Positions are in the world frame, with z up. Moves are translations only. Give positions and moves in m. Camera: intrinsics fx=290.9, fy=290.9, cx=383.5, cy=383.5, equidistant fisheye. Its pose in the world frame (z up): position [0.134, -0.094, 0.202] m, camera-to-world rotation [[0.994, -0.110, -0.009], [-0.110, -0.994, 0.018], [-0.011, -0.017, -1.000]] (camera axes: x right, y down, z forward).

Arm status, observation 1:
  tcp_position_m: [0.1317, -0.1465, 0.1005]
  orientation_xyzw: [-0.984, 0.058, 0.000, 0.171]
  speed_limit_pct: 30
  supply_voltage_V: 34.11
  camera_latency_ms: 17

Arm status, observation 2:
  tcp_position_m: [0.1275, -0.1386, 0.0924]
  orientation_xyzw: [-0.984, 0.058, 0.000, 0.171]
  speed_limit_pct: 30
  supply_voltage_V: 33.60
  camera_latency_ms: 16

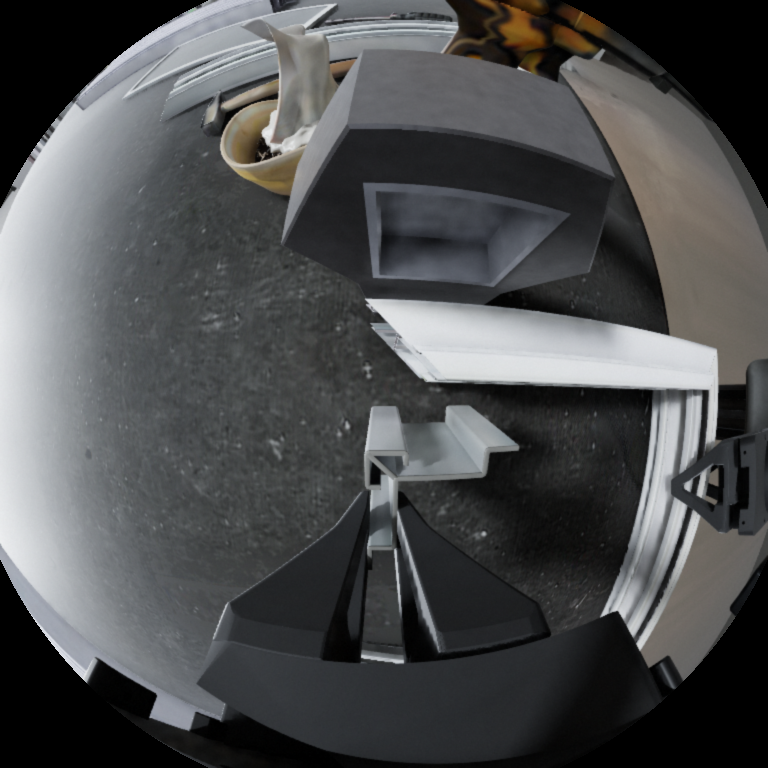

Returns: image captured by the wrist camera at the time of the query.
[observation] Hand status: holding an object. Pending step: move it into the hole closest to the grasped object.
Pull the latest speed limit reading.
30%
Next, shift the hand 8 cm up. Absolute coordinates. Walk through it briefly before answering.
Now at [0.1275, -0.1386, 0.0924]
Move by [0.0000, 0.0000, 0.0800]
x: 0.1275 + 0.0000 = 0.1275
y: -0.1386 + 0.0000 = -0.1386
z: 0.0924 + 0.0800 = 0.1724
Answer: [0.1275, -0.1386, 0.1724]
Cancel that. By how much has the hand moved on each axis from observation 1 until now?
[-0.0042, 0.0079, -0.0081]
